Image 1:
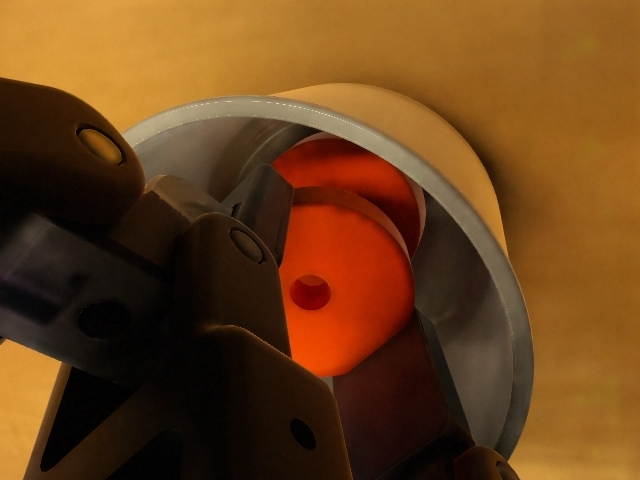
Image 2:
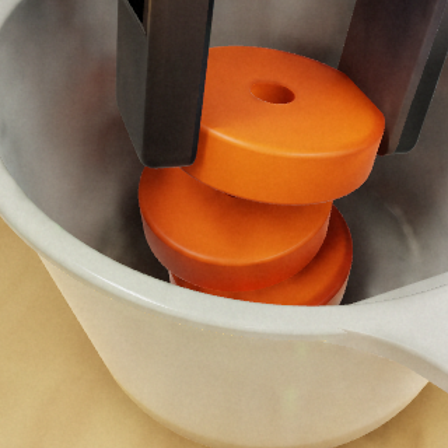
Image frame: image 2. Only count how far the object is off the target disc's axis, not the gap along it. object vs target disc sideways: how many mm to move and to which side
5.2 mm, left

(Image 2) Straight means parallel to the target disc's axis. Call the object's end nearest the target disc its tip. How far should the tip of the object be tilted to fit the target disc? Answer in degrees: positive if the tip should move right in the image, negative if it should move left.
+7°

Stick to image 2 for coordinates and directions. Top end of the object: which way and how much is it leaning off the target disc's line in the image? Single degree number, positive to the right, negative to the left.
7°

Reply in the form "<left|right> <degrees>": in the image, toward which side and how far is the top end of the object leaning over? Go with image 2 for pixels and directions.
right 7

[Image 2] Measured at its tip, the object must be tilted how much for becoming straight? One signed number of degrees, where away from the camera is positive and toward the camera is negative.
+14°

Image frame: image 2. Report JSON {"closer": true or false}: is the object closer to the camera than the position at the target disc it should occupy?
{"closer": true}

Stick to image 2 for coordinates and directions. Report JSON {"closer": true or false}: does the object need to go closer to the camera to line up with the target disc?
{"closer": false}

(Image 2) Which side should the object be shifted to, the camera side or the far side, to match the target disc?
The far side, 2.0 mm.
